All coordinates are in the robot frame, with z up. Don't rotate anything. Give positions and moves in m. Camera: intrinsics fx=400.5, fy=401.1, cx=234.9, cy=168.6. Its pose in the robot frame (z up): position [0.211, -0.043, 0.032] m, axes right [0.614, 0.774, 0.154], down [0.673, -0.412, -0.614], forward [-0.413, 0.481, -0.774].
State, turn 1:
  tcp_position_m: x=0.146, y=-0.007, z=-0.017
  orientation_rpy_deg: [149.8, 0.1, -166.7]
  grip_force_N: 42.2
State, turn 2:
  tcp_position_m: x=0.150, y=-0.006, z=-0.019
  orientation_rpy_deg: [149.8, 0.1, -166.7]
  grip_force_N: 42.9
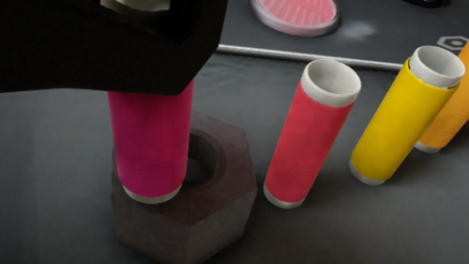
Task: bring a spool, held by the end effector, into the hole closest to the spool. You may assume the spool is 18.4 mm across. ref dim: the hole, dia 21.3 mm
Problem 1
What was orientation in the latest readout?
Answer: [149.8, 0.1, -166.7]
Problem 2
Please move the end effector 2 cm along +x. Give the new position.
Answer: x=0.170, y=-0.006, z=-0.019
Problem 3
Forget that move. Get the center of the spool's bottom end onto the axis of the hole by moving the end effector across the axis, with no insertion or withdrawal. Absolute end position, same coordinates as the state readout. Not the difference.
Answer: x=0.147, y=0.007, z=-0.019
